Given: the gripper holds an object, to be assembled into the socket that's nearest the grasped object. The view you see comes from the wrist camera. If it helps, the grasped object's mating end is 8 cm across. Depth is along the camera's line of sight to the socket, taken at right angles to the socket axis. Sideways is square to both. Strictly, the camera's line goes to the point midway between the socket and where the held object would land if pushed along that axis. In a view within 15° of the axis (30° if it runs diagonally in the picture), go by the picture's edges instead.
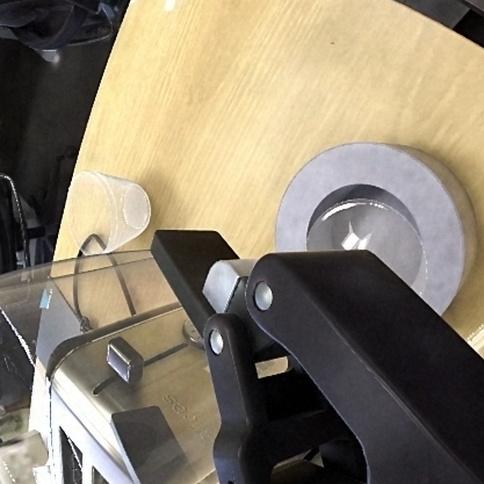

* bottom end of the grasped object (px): [363, 266]
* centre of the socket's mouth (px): [361, 247]
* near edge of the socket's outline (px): [414, 218]
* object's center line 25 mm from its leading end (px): [344, 276]
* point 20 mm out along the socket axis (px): [348, 253]
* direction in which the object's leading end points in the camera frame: [0.59, -0.13, 0.79]
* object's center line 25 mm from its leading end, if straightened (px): [345, 276]
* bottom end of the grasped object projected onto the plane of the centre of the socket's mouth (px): [377, 258]
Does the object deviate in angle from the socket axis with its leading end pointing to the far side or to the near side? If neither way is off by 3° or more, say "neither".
neither
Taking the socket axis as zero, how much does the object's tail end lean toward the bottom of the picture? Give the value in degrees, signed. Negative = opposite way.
-1
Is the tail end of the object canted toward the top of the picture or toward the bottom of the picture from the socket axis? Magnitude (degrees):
1° up
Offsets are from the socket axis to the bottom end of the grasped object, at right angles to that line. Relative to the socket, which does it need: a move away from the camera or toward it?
away
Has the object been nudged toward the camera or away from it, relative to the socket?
Toward it
